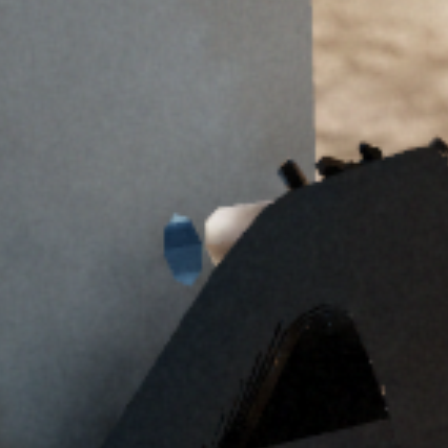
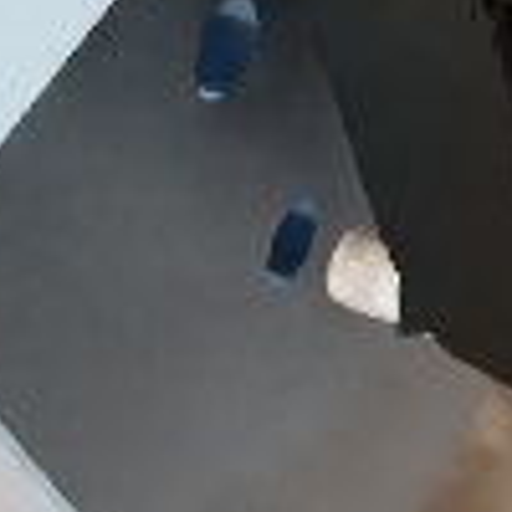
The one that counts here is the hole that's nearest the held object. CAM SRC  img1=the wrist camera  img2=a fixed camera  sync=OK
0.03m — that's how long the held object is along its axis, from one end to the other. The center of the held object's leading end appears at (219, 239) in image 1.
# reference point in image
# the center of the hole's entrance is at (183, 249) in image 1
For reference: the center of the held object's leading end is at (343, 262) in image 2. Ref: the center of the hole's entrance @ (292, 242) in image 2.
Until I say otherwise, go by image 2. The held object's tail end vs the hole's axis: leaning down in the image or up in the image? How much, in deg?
Up, 3°
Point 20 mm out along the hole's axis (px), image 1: (423, 207)
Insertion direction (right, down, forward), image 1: [-0.87, 0.21, 0.45]
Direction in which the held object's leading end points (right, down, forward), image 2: [-0.86, -0.32, 0.39]
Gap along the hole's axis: 3 mm
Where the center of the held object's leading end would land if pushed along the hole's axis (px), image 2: (294, 242)
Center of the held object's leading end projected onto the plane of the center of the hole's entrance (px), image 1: (182, 246)
